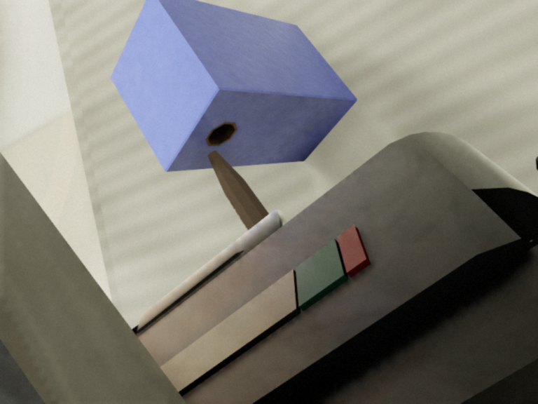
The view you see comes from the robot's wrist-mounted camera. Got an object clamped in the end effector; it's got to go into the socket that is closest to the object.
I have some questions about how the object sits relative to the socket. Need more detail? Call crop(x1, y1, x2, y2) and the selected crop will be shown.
crop(130, 90, 290, 250)
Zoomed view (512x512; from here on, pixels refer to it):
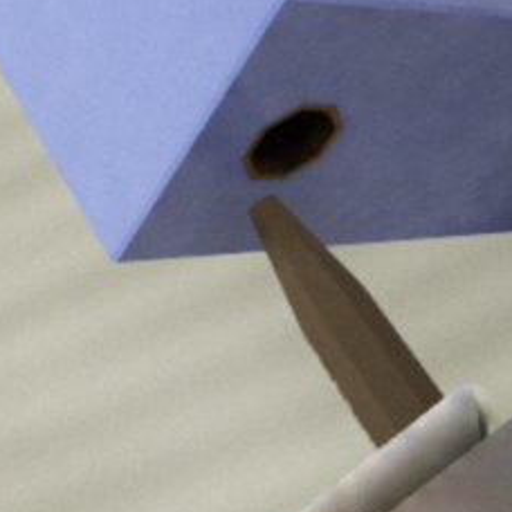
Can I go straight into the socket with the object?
Not yet. Tilt the object's back end 7° closer to the camera, pivoting on its leading end. Move the object 5 mm right. Then guide it straight in.
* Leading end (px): (260, 202)
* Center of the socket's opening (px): (292, 142)
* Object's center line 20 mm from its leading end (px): (384, 386)
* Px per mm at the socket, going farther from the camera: 5.8
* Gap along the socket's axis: 3 mm
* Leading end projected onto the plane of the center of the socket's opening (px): (244, 177)
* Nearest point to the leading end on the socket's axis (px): (309, 167)
